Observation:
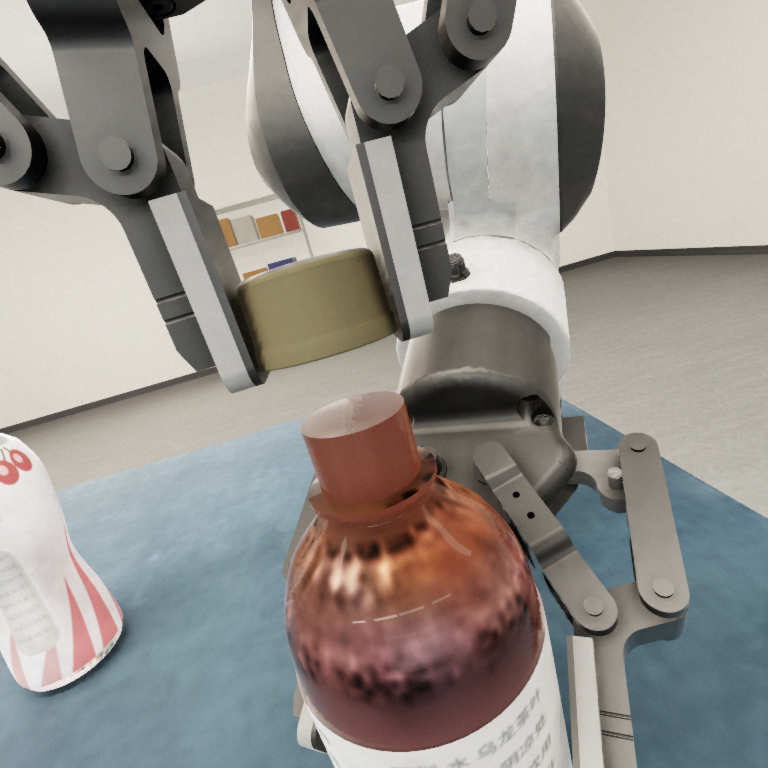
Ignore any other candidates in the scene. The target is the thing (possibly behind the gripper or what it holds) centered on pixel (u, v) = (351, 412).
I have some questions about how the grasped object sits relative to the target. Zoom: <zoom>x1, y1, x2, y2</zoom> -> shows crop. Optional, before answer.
<zoom>220, 180, 530, 490</zoom>
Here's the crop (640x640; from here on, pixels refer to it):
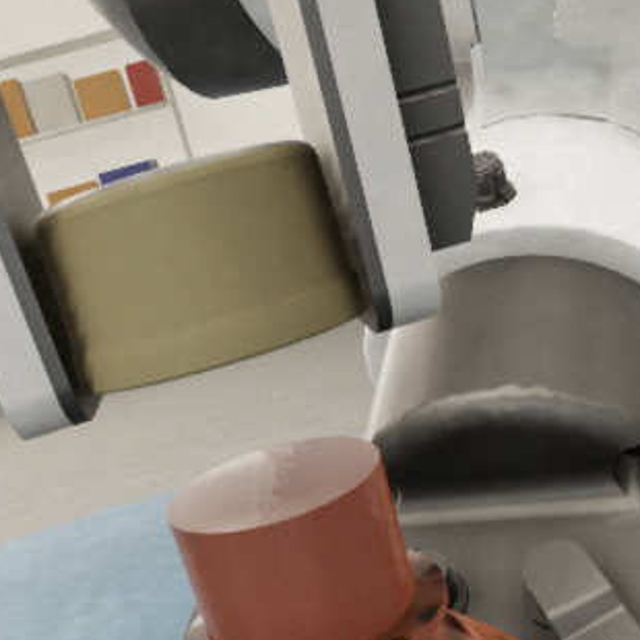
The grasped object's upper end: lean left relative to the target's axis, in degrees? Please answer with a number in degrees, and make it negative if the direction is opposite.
0.0
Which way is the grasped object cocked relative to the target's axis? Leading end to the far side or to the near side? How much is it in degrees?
near side, 5.3°
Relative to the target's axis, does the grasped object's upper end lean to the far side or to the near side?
far side
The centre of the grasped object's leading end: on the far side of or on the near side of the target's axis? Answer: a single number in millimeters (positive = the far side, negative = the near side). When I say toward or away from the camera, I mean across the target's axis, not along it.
-2.5
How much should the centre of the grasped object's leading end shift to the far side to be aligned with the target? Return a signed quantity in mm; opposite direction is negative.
+2.5
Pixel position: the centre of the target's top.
(272, 480)
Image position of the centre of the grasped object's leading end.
(227, 348)
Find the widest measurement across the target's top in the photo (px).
225 px
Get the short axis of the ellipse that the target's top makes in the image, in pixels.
75 px
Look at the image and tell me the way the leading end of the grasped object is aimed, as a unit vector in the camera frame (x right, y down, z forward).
[0.27, 0.94, 0.20]
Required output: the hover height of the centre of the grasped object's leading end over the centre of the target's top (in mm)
16.4 mm
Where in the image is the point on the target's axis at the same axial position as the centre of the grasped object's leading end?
(230, 343)
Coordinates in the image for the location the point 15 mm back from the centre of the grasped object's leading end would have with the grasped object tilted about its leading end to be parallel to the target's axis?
(183, 207)
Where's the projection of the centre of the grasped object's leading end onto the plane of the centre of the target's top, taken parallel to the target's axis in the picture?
(270, 488)
